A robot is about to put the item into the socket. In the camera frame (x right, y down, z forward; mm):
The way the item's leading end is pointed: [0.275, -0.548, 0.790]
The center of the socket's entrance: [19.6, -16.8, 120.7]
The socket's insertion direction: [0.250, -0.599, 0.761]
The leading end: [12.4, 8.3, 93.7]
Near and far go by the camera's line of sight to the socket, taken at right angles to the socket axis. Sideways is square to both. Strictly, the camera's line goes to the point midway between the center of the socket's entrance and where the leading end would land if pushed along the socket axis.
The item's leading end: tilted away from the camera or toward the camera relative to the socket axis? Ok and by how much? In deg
Away, 3 deg

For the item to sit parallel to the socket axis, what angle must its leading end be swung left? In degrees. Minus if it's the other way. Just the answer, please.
2

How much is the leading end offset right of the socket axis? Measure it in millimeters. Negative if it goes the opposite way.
2.4

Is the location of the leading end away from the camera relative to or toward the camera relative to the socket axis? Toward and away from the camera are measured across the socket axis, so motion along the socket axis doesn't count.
Away
